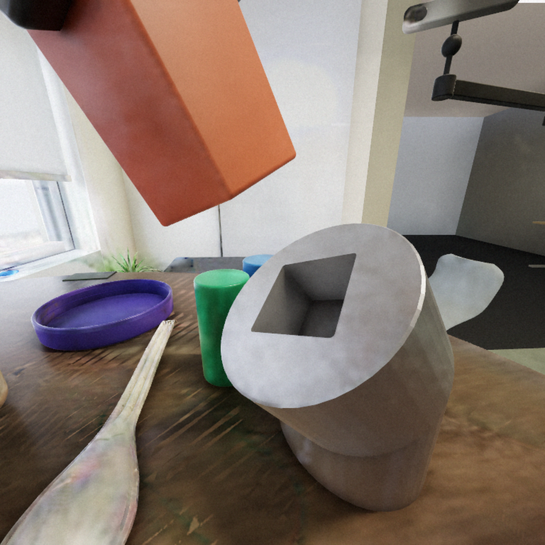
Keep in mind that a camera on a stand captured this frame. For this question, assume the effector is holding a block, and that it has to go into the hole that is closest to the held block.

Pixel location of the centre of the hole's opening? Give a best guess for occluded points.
(302, 293)

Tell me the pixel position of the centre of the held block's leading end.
(230, 192)

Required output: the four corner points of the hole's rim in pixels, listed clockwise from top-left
(283, 265), (357, 252), (333, 338), (249, 331)

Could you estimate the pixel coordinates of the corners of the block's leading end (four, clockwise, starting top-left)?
(162, 229), (229, 188), (299, 156), (231, 200)

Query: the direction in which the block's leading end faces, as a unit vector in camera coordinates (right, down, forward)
[0.43, 0.81, 0.41]

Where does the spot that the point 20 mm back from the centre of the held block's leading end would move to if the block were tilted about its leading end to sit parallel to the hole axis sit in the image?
(173, 119)

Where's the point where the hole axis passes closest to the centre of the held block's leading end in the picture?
(227, 197)

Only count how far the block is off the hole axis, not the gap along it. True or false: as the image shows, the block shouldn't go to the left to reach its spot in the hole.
False

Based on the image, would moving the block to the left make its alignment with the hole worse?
No

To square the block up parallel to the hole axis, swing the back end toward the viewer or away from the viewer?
toward

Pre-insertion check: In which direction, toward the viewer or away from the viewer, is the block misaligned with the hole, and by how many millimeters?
Away from the viewer, 2.6 mm

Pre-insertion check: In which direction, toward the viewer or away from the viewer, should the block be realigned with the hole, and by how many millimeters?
Toward the viewer, 2.6 mm

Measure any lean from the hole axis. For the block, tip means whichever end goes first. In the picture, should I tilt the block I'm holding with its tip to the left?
No

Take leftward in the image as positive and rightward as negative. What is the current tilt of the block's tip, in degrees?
10.2°

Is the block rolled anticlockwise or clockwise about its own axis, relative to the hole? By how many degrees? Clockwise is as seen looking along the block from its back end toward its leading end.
1.4 deg clockwise

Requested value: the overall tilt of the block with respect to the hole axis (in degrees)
11.9
